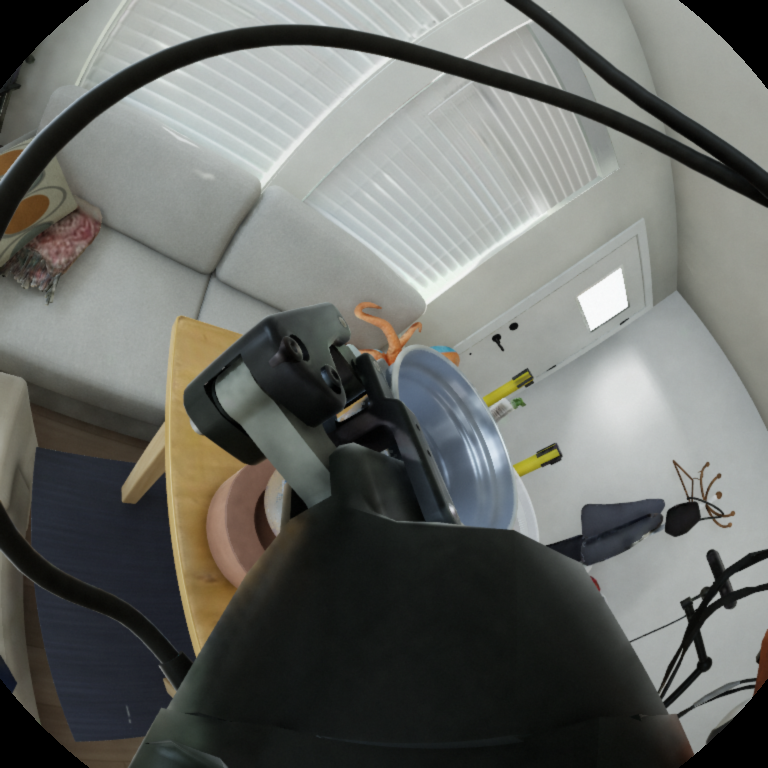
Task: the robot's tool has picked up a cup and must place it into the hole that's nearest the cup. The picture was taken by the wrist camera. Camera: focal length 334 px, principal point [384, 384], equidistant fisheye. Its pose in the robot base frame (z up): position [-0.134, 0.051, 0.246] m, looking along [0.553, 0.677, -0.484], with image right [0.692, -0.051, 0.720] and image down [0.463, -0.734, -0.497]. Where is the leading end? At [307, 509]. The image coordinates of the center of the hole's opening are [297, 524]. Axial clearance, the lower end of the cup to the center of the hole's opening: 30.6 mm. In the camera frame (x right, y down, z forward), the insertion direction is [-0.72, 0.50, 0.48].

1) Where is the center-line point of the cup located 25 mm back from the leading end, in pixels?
[330, 499]
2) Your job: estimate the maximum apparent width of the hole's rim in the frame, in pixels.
95
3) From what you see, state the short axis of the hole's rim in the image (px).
76
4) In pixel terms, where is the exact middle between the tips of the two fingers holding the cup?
[419, 443]
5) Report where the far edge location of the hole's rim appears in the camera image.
[329, 511]
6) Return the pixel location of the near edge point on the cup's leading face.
[267, 523]
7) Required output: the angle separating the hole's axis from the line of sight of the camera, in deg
36
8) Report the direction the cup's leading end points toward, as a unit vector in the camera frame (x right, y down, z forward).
[-0.72, 0.48, 0.51]
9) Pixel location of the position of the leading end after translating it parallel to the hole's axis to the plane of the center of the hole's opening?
[283, 519]
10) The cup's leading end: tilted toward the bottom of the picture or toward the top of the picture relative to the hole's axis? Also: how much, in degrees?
1 degree up
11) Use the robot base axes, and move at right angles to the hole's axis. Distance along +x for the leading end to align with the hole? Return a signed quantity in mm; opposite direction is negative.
12.2
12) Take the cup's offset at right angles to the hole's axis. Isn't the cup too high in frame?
Yes
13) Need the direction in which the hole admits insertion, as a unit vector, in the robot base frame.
[0.00, 0.00, -1.00]
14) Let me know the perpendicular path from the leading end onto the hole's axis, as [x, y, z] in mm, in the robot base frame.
[12.2, -1.1, 0.0]
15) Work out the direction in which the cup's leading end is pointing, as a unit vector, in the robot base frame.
[0.01, 0.03, -1.00]
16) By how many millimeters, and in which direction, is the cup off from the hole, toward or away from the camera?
9.6 mm toward the camera
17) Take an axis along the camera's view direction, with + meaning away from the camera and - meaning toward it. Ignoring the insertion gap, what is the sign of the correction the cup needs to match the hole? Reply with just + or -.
+
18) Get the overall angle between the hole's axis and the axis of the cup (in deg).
2
